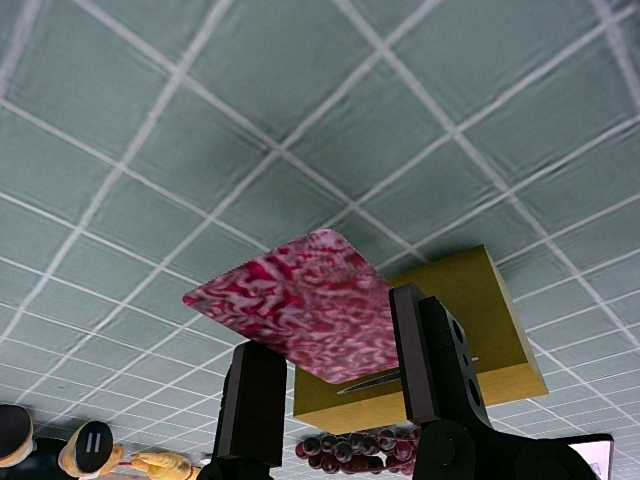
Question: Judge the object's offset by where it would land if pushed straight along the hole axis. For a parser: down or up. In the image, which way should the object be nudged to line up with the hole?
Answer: up
